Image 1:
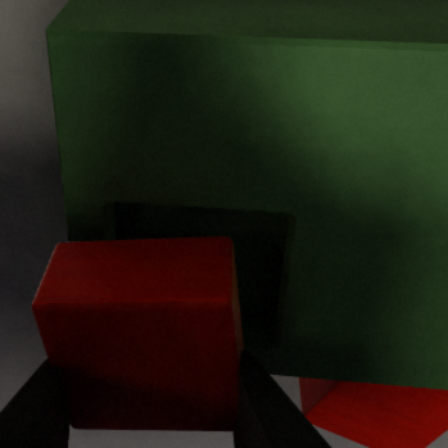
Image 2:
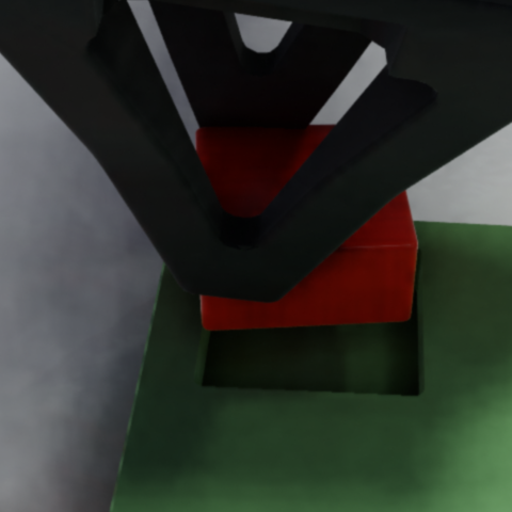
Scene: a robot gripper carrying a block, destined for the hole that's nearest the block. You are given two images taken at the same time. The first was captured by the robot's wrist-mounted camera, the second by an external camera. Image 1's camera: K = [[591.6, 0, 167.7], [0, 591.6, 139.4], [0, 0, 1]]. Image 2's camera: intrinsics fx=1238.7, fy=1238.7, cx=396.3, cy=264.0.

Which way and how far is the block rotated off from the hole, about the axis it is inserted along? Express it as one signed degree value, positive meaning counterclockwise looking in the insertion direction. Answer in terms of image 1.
+8°
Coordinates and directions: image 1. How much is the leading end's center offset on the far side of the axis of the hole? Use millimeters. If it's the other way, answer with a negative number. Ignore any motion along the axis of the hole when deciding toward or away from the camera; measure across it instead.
3.4
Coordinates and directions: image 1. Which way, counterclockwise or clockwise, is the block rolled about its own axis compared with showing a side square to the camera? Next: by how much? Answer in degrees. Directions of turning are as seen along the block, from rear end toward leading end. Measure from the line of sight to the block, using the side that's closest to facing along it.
15 degrees counterclockwise
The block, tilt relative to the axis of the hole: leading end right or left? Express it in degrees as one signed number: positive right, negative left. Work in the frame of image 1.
0
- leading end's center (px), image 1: (154, 303)
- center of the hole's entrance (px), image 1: (196, 280)
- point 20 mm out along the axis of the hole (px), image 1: (188, 367)
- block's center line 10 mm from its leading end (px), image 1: (147, 346)
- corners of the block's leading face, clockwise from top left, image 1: (54, 240), (232, 233), (245, 360), (89, 361)
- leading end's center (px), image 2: (300, 259)
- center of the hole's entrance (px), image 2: (314, 311)
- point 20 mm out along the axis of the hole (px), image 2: (317, 212)
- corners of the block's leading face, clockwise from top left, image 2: (198, 201), (385, 195), (412, 323), (202, 333)
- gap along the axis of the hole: 4.1 mm
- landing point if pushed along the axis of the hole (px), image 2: (300, 278)
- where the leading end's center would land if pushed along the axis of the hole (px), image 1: (157, 287)
